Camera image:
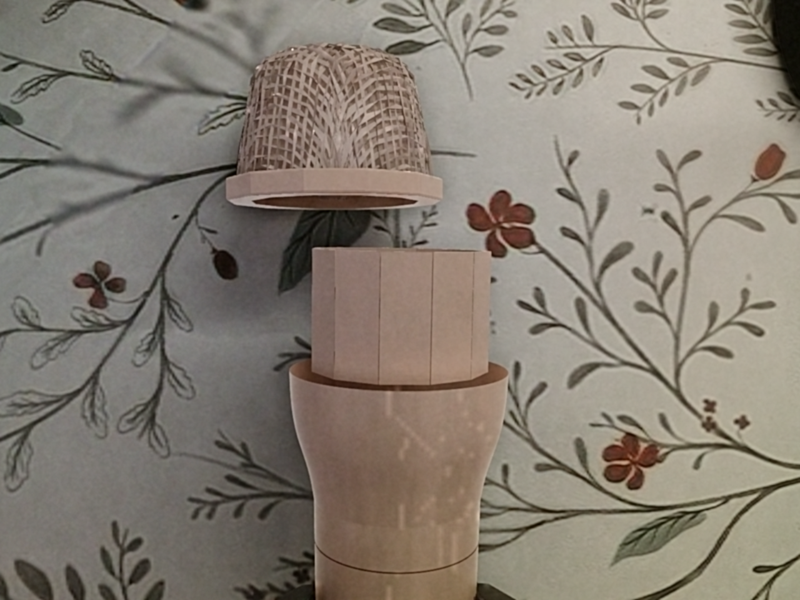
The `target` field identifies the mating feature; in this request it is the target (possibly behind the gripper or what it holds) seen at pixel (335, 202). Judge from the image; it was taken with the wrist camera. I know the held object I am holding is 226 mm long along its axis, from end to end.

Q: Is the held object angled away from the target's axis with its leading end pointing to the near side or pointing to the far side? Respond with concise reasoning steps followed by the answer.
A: Leading end at (400, 249)
50 mm back along its center line: (397, 485)
If it were straight, that would be at (402, 488)
The difference has a component of 2.7 px to the far side
At about 1.44 px/mm, that's 2.7 / 1.44 = 1.9 mm
Its tail end leans asin(1.9 / 50) = 2° that way, so its leading end points to the near side
Answer: near side

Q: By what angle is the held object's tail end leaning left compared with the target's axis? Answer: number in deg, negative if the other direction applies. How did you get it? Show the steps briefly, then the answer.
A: Leading end at (400, 249)
50 mm back along its center line: (397, 485)
If it were straight, that would be at (402, 488)
The difference has a component of 4.6 px left
At about 4.74 px/mm, that's 4.6 / 4.74 = 1.0 mm
Its tail end leans asin(1.0 / 50) = 1° that way, so its leading end points right
Answer: 1

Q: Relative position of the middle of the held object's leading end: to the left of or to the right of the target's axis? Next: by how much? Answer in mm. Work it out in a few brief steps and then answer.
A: Leading end at (400, 249), target at (335, 202)
Gap along the axis ≈ 11.7 mm
Pushed straight in, it lands at (400, 192)
Its miss has a component of 64.6 px right
Scale that way ≈ 4.5 px/mm
Offset = 64.6 / 4.5 = 14.4 mm
Answer: right, 14.4 mm

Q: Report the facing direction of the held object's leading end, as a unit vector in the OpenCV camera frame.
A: [0.02, -1.00, -0.09]
